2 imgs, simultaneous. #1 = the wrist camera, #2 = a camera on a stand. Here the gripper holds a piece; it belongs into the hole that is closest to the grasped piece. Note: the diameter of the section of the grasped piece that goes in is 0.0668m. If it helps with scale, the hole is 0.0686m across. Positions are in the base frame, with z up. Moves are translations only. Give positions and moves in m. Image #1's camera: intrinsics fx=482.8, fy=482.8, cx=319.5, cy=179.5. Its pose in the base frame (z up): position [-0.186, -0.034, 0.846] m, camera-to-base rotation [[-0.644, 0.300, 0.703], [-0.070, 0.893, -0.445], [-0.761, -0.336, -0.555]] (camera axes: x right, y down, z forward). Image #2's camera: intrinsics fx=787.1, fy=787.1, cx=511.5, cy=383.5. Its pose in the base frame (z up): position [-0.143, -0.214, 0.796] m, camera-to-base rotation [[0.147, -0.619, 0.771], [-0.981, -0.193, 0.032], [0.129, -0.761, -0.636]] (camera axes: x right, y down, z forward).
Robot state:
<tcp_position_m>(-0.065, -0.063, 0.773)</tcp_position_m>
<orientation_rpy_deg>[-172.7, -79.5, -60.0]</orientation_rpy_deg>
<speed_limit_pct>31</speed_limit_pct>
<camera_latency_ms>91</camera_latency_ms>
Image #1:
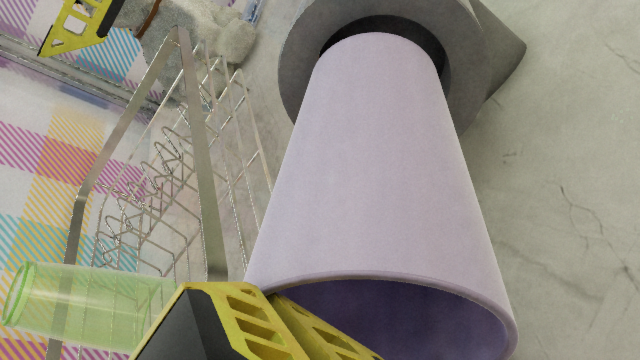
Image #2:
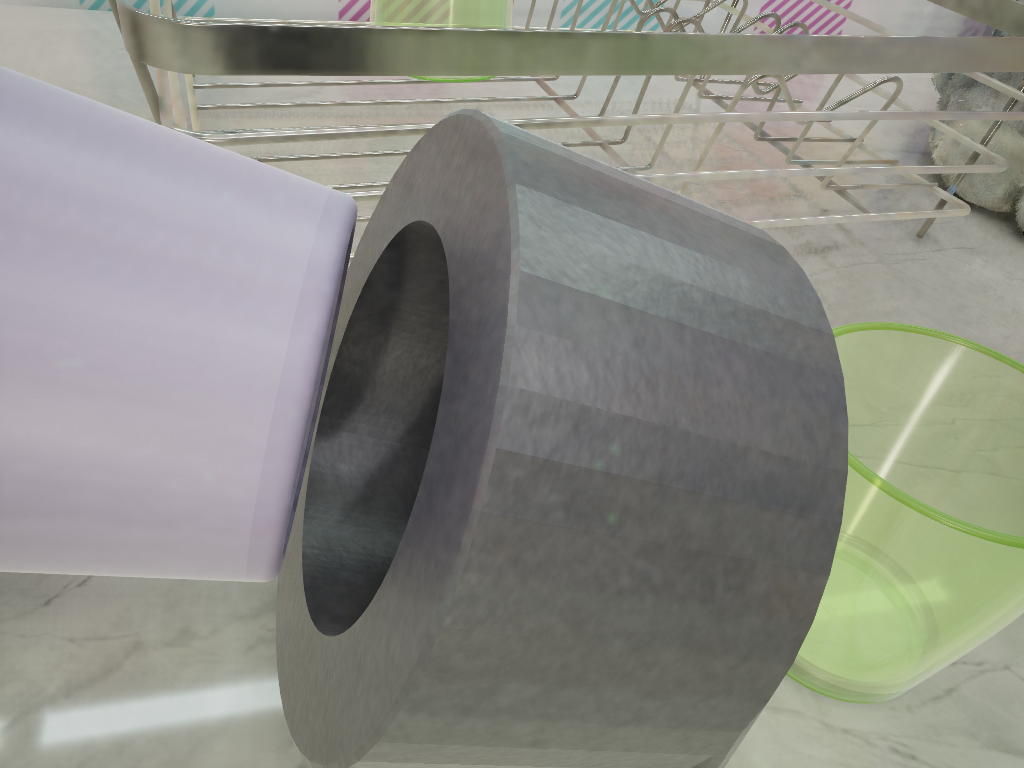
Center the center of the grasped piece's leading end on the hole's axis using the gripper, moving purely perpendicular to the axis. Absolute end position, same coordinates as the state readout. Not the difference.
(-0.066, -0.062, 0.769)
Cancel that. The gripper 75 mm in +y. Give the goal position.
(-0.065, 0.012, 0.773)
